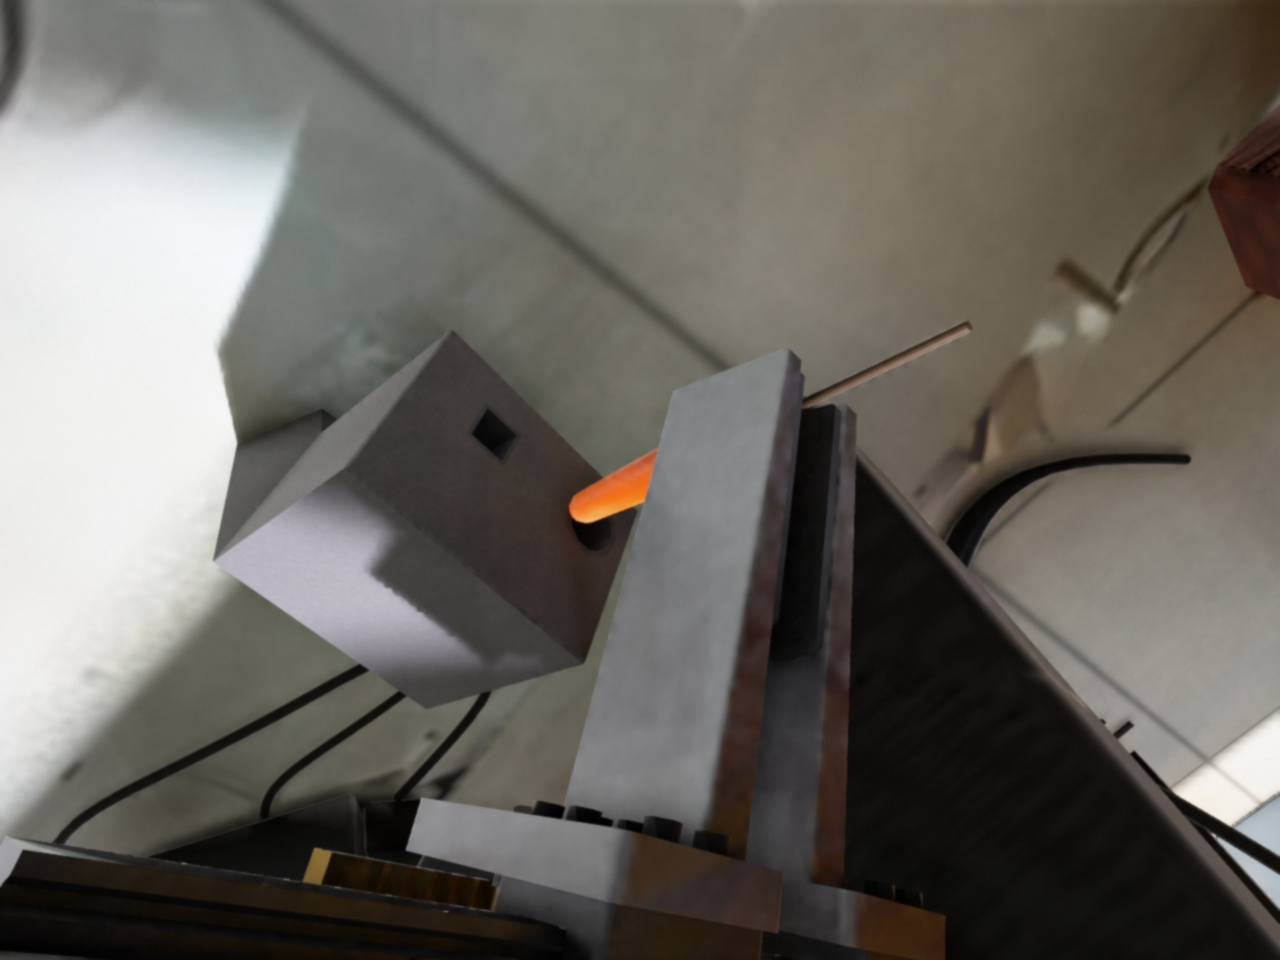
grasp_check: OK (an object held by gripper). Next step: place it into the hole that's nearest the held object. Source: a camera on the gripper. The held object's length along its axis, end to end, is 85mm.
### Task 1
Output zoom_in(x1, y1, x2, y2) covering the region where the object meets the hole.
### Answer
zoom_in(450, 390, 650, 590)
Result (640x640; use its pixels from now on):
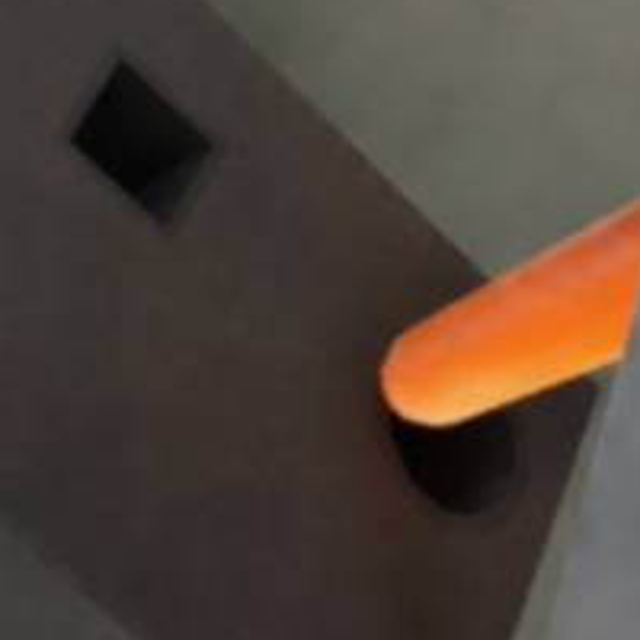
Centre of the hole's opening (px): (452,432)
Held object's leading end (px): (408,386)
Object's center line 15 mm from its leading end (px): (571,310)
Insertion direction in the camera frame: [-0.73, 0.34, 0.60]
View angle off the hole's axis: 49 deg
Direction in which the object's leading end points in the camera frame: [-0.73, 0.35, 0.59]
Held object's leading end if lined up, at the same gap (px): (471,424)
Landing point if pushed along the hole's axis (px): (390,394)
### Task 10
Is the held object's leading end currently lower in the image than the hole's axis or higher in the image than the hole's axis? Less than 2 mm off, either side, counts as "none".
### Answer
Higher
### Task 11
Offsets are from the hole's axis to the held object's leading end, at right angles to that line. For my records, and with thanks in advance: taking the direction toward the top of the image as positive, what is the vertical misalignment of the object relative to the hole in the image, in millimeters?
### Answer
+4.1 mm
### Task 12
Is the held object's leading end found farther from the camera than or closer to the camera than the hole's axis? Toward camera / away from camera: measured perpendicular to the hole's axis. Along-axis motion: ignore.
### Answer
Closer
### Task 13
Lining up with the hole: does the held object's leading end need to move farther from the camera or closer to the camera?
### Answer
Farther
